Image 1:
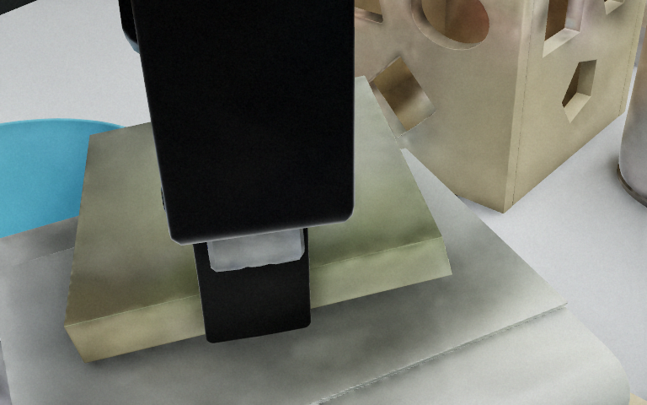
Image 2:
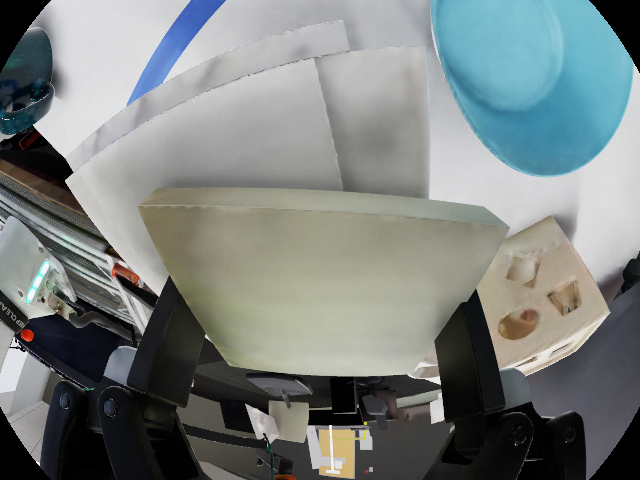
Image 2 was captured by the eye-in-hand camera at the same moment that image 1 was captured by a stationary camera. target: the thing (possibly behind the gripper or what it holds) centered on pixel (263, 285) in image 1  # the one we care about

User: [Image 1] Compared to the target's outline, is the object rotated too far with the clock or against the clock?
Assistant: with
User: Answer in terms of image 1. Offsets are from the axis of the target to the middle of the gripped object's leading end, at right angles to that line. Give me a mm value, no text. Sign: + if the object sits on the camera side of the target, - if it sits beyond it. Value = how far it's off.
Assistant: -23.5
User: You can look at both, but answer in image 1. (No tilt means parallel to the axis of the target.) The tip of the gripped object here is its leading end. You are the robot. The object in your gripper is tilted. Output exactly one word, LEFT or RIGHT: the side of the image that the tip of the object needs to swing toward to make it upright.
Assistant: LEFT
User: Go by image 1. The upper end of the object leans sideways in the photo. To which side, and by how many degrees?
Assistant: Left, 4.6°
